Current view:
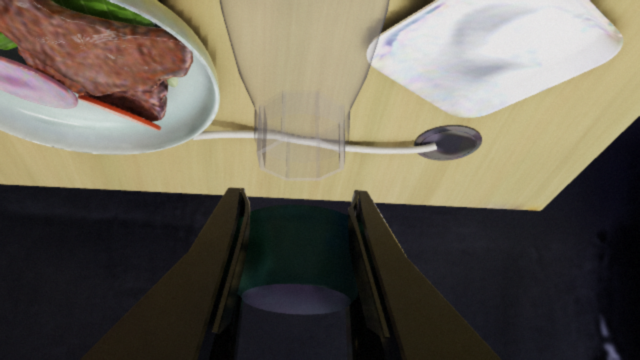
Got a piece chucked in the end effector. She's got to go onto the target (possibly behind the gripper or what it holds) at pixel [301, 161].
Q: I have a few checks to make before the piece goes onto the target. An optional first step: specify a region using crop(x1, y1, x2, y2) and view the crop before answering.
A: crop(170, 90, 400, 320)
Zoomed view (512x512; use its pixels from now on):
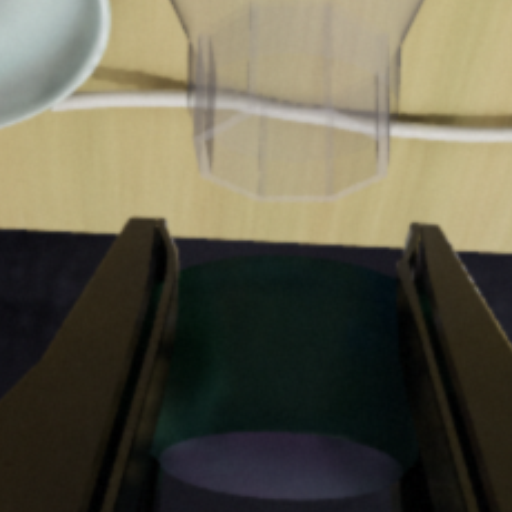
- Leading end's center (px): [289, 311]
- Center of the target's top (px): [293, 158]
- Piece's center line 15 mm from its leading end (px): [282, 436]
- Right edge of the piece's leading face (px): [426, 318]
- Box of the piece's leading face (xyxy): [153, 255, 426, 359]
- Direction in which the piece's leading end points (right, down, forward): [0.04, -0.89, 0.45]
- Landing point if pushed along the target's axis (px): [292, 170]
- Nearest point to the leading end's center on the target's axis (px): [290, 302]

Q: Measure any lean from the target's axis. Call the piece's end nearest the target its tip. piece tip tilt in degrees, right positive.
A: 2

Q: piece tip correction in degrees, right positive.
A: -2

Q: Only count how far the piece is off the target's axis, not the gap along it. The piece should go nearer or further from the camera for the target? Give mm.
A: Nearer, 3.0 mm.
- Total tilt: 2°
